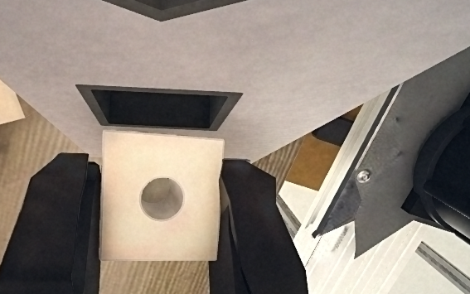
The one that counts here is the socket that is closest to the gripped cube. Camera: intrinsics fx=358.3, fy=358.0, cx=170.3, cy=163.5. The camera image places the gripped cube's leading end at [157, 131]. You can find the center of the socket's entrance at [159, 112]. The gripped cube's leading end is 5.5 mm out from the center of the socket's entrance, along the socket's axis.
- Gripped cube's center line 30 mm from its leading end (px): [151, 241]
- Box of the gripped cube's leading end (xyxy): [102, 128, 225, 136]
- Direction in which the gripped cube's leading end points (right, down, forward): [0.06, -0.99, -0.09]
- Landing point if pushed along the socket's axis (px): [158, 111]
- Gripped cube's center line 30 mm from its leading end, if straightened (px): [152, 246]
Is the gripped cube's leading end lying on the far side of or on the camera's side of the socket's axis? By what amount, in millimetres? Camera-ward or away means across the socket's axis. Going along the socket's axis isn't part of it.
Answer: Camera's side, 0.2 mm
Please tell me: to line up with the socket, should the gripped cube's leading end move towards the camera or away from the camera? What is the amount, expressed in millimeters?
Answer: Away, 0.2 mm
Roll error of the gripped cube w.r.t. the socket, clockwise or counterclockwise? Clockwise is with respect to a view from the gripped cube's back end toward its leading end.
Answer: Clockwise
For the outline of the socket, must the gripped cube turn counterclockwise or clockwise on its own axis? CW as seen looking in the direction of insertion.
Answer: Counterclockwise
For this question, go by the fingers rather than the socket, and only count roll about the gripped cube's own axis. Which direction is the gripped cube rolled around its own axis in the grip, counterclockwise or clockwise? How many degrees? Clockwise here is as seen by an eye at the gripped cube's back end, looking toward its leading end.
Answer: Clockwise, 6 degrees
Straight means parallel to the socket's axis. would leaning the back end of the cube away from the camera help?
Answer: no
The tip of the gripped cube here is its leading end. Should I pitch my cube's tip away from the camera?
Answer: Yes.
